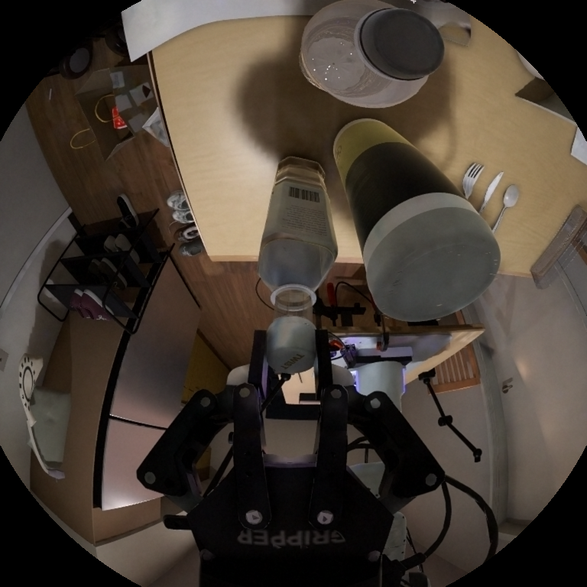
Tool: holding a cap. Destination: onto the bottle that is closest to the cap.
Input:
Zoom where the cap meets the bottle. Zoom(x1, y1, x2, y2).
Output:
zoom(250, 300, 350, 400)
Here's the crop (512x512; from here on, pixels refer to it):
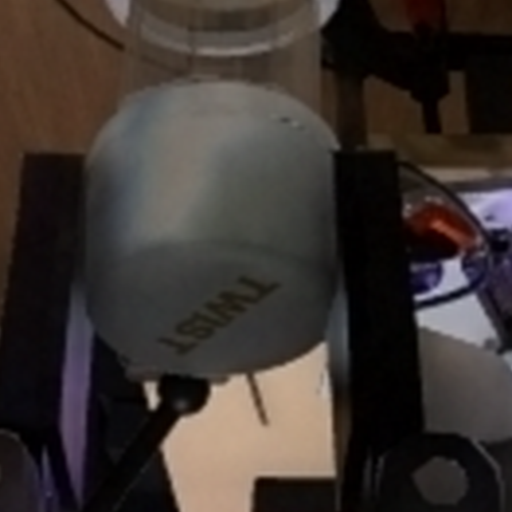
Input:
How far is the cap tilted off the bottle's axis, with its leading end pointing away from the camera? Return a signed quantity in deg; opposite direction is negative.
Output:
15
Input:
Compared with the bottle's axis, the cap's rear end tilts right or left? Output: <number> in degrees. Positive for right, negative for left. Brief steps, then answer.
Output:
Leading end at (214, 170)
20 mm back along its center line: (212, 304)
If it were straight, that would be at (208, 323)
The difference has a component of 2.9 px right
At about 8.67 px/mm, that's 2.9 / 8.67 = 0.3 mm
Its rear end leans asin(0.3 / 20) = 1° that way, so its leading end points left
=> 1
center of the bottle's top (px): (217, 126)
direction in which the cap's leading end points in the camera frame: [0.01, -0.64, 0.77]
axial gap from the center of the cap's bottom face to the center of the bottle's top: 6.3 mm
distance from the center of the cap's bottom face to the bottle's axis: 0.2 mm
